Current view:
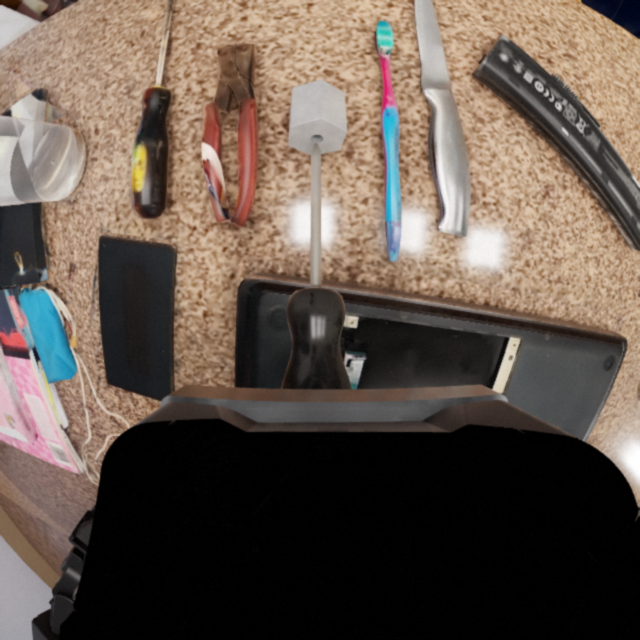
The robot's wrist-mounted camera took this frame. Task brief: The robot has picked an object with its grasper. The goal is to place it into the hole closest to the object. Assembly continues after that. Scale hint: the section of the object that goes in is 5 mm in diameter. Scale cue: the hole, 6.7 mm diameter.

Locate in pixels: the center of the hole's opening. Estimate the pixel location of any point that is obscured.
(316, 138)

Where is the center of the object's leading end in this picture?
(315, 143)

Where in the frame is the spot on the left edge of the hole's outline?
(310, 138)

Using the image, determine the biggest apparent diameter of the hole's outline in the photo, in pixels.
13

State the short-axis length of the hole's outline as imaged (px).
8

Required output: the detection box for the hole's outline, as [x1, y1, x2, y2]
[310, 134, 323, 142]

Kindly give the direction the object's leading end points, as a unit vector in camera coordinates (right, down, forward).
[-0.01, -1.00, 0.10]

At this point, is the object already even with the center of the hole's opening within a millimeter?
Yes

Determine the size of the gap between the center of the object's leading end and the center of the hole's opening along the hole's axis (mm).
0.7

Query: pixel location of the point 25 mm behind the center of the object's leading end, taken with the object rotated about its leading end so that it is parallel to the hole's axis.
(316, 183)

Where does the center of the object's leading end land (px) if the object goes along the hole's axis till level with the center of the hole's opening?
(315, 142)

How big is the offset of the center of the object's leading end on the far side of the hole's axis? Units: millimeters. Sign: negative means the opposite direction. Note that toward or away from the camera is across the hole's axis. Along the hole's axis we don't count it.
3.4

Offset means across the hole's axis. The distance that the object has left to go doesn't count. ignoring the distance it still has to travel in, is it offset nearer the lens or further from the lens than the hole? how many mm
further from the lens, 3.4 mm

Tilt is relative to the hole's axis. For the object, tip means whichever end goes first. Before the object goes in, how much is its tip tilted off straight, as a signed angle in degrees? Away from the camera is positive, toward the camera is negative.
-2°

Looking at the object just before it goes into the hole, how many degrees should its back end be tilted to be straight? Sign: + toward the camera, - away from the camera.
+2°
